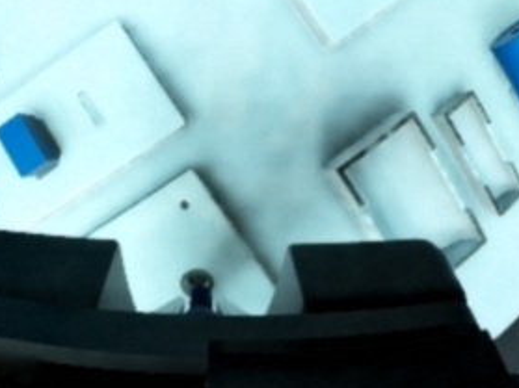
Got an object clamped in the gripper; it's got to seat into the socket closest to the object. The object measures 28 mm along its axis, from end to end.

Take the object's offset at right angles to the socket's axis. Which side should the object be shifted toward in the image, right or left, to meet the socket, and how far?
Left, 1.7 mm
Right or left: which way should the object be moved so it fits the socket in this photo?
left
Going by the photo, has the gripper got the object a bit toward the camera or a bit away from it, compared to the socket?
A bit away from the camera, 3.8 mm.
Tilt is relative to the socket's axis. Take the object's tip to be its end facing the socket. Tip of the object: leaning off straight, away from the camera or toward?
Toward
